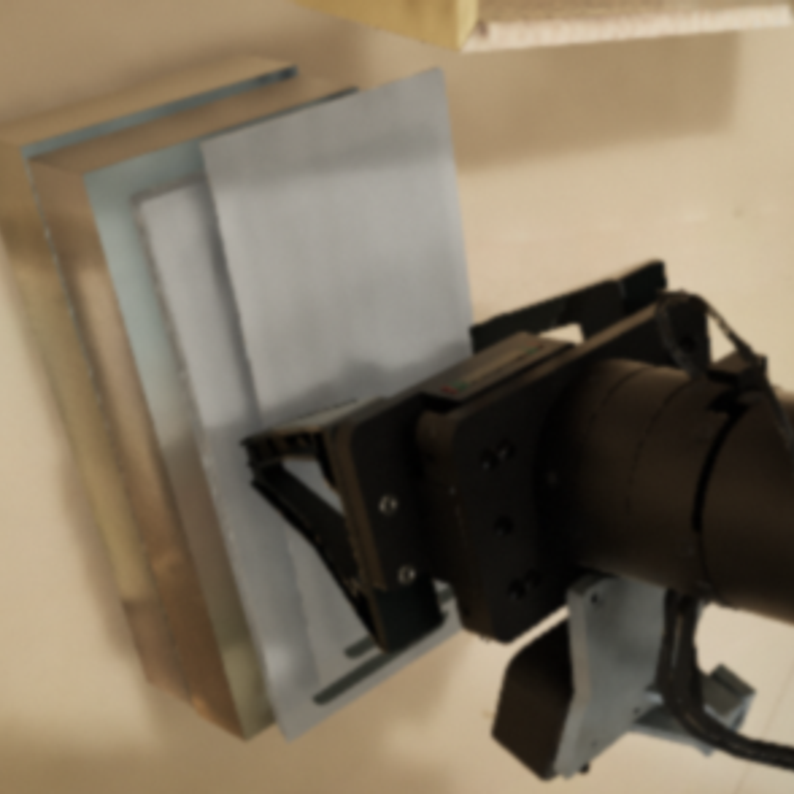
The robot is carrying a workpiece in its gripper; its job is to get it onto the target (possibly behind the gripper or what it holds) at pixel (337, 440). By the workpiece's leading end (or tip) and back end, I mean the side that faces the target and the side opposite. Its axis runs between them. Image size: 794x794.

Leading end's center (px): x=376, y=395
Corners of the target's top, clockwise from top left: x=142, y=203, x=389, y=116, x=475, y=608, x=290, y=731
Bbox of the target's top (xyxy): [142, 116, 475, 731]
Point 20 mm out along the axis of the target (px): x=381, y=456
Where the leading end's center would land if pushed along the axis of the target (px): x=365, y=391
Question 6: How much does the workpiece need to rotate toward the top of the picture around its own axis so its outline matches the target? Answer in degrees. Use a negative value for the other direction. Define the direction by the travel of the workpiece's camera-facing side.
-0.6
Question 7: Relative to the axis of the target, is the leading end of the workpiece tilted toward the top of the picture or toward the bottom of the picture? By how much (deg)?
2.0° up
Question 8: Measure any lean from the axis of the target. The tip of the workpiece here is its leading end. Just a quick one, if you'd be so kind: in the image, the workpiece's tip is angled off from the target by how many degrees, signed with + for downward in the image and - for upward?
-2.0°
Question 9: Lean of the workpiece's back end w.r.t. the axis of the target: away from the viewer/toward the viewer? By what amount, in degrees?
0.8° away
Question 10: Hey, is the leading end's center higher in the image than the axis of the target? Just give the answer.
Yes
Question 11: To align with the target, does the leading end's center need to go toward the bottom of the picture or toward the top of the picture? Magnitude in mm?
17 mm down
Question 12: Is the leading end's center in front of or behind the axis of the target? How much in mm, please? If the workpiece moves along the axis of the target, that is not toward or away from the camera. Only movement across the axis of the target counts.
5 mm behind
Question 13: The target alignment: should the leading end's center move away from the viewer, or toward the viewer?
Toward
